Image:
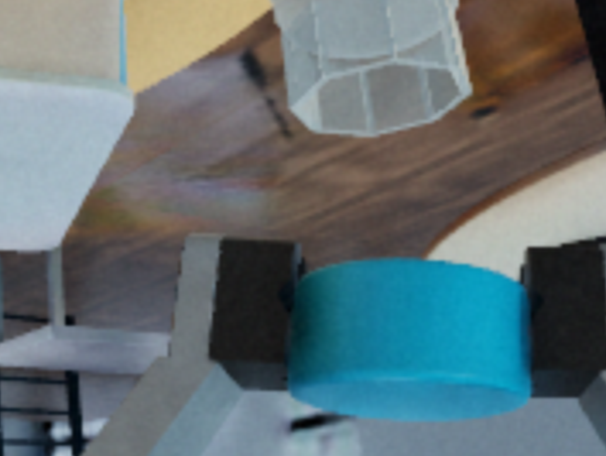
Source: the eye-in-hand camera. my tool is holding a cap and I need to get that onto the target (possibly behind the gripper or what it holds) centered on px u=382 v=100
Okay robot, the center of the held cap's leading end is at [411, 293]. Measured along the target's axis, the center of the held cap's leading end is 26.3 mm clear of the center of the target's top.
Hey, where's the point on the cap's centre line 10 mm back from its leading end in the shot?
[409, 366]

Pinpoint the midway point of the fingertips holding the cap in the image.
[412, 249]

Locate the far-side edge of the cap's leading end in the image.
[415, 323]

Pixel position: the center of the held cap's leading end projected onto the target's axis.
[413, 286]

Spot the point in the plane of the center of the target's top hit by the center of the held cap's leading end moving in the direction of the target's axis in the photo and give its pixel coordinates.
[381, 112]

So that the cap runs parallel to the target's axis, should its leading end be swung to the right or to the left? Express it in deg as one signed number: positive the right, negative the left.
-11

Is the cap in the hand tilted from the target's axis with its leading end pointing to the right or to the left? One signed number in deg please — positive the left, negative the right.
-11

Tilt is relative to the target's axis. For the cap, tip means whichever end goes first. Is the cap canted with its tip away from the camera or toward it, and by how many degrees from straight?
Tip away from the camera, 6°

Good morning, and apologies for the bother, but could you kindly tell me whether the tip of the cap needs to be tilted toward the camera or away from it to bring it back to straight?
Toward

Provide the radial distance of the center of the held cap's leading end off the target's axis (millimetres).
4
